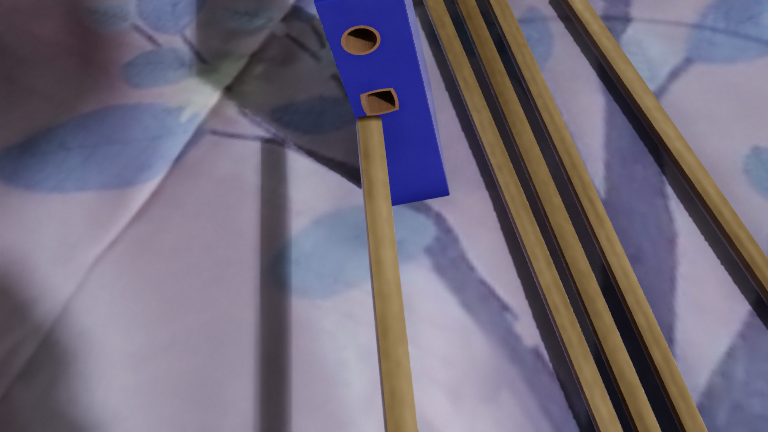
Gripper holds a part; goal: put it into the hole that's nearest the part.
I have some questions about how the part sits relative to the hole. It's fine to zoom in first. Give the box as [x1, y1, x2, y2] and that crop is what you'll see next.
[280, 40, 460, 220]
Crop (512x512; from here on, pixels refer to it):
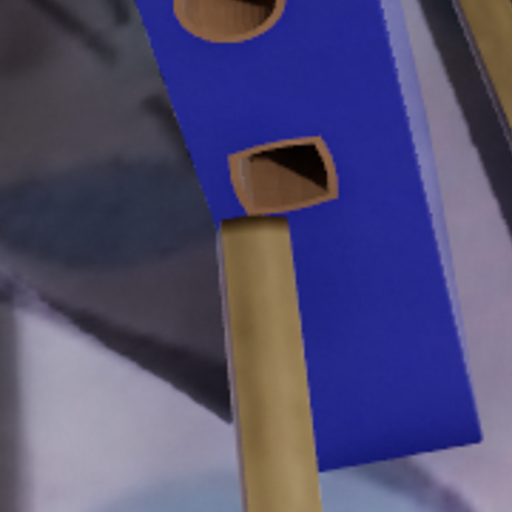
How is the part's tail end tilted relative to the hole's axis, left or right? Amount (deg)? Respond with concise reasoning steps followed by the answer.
Leading end at x=252, y=233
20 mm back along its center line: x=273, y=431
If it were straight, that would be at x=275, y=435
The difference has a component of 1.1 px left
At about 13.35 px/mm, that's 1.1 / 13.35 = 0.1 mm
Its tail end leans asin(0.1 / 20) = 0° that way
=> 0 degrees
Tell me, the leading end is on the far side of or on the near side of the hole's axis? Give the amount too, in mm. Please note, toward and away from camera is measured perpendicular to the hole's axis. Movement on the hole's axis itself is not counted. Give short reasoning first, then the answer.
Leading end at x=252, y=233, hole at x=283, y=176
Gap along the axis ≈ 8.9 mm
Pushed straight in, it lands at x=243, y=151
Its miss has a component of 30.1 px to the near side
Scale that way ≈ 8.25 px/mm
Offset = 30.1 / 8.25 = 3.6 mm
=> Near side, 3.6 mm
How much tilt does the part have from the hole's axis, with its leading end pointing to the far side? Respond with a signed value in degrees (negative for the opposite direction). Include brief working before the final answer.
Leading end at x=252, y=233
20 mm back along its center line: x=273, y=431
If it were straight, that would be at x=275, y=435
The difference has a component of 4.1 px to the near side
At about 7.82 px/mm, that's 4.1 / 7.82 = 0.5 mm
Its tail end leans asin(0.5 / 20) = 1° that way, so its leading end points to the far side
=> 1
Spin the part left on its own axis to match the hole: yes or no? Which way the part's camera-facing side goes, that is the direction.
Yes
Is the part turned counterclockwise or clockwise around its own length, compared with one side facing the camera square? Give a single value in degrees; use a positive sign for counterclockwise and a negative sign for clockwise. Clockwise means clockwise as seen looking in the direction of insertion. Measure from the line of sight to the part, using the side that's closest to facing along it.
-5
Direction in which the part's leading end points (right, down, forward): [-0.09, -0.81, 0.58]
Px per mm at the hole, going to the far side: 8.1
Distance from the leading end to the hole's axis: 4.8 mm
